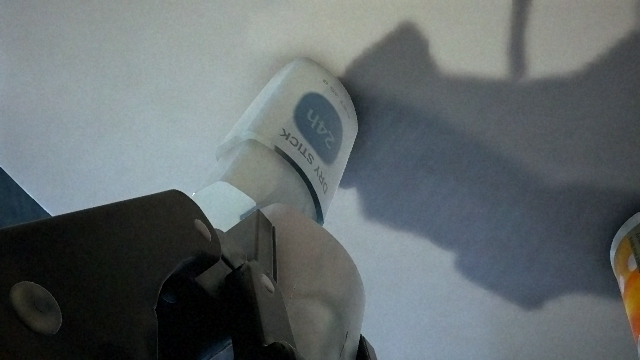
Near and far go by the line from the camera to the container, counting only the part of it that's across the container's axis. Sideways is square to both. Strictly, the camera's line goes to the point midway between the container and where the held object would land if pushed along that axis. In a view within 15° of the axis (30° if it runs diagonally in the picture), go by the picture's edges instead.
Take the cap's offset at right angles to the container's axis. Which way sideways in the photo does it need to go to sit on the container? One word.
left
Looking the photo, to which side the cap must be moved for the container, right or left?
Left
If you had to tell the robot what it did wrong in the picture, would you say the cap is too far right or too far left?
I'd say it's too far right.
